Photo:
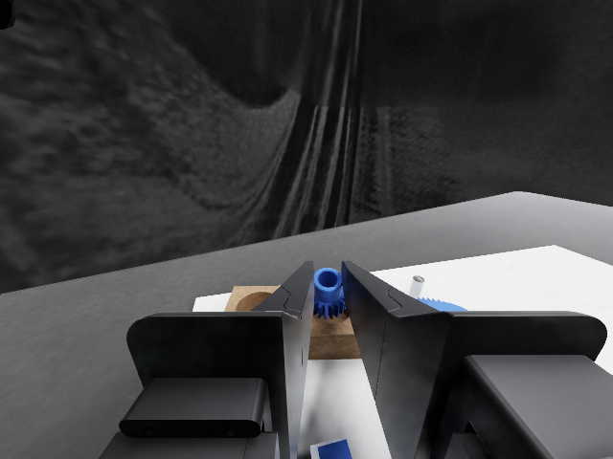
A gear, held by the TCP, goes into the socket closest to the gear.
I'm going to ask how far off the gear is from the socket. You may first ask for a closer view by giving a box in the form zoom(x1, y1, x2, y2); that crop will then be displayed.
zoom(270, 260, 370, 360)
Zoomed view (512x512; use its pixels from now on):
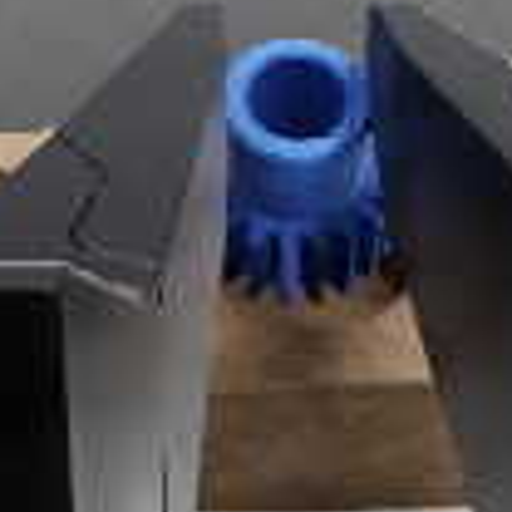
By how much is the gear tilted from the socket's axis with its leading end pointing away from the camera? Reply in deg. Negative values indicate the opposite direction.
14.9
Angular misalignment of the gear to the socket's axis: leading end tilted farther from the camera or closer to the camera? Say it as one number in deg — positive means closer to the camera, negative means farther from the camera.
-14.9
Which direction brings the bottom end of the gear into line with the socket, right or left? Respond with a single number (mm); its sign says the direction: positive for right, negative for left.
1.9
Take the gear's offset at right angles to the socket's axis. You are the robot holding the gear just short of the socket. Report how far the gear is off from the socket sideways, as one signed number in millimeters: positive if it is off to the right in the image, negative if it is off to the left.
-1.9 mm
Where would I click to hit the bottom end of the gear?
[288, 212]
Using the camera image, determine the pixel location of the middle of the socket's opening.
[303, 236]
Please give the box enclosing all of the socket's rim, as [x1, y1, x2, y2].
[191, 161, 418, 327]
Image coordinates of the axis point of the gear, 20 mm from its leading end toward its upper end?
[297, 99]
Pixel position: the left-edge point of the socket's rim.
[192, 221]
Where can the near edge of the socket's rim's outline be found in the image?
[296, 327]
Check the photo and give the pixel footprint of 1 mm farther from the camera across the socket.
6.4
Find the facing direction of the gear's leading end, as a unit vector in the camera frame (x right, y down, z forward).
[0.02, 0.78, 0.62]
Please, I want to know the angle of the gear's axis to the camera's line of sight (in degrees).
32.9 degrees
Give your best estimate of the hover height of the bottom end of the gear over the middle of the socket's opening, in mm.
2.9 mm
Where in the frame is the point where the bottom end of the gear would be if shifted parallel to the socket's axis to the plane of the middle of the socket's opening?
[287, 232]
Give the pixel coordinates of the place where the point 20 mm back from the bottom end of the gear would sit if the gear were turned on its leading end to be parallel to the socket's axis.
[301, 64]
